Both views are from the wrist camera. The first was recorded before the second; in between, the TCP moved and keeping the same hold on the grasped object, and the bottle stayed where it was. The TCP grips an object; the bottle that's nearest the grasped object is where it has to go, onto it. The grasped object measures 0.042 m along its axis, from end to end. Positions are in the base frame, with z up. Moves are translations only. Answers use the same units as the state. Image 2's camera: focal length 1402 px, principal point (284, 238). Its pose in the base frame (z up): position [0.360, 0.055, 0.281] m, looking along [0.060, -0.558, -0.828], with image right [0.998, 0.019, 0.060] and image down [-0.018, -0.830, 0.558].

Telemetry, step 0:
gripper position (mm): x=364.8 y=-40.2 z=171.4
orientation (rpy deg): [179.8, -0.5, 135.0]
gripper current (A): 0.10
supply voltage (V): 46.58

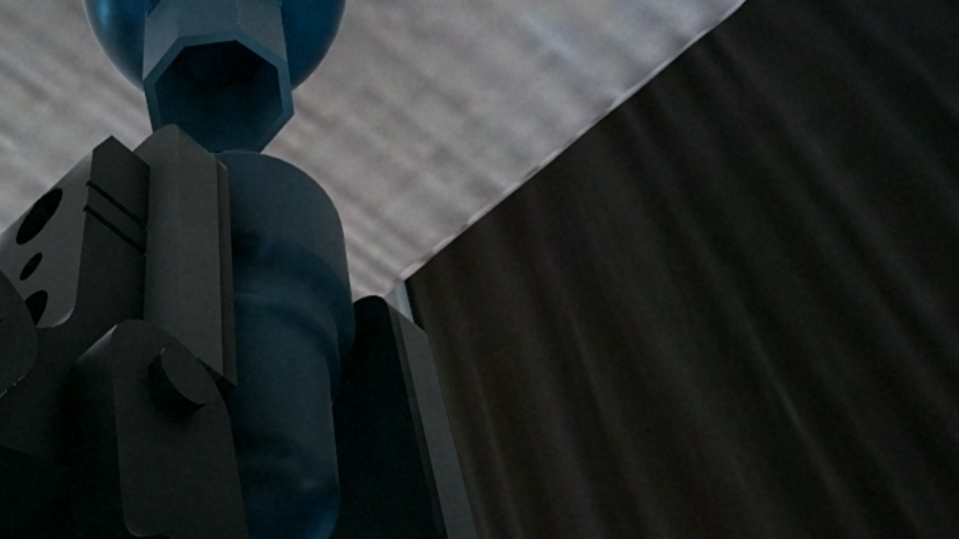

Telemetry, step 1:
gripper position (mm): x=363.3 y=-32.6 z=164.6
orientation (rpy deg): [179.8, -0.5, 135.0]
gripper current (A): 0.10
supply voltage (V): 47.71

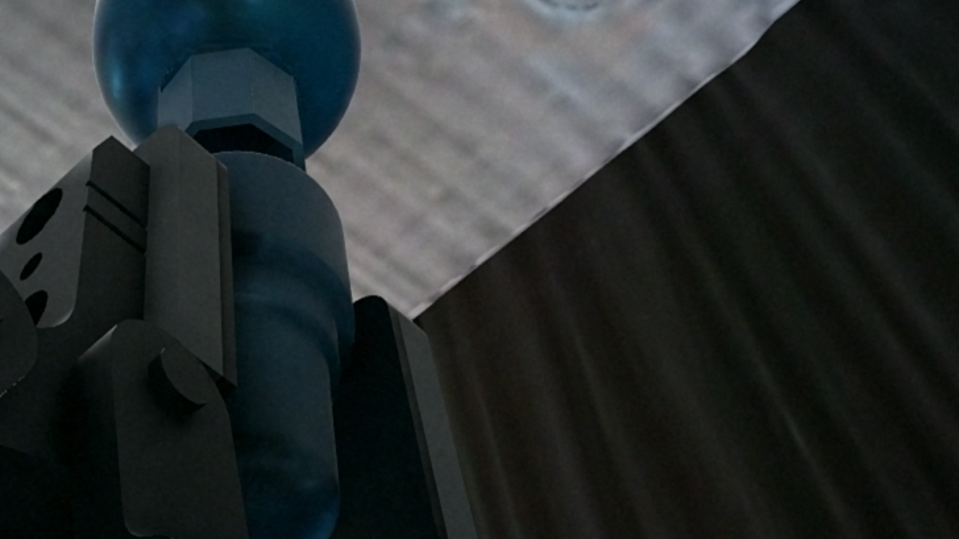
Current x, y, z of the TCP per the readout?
x=363.3 y=-32.6 z=164.6

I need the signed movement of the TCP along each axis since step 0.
x=-1.5 y=7.6 z=-6.8
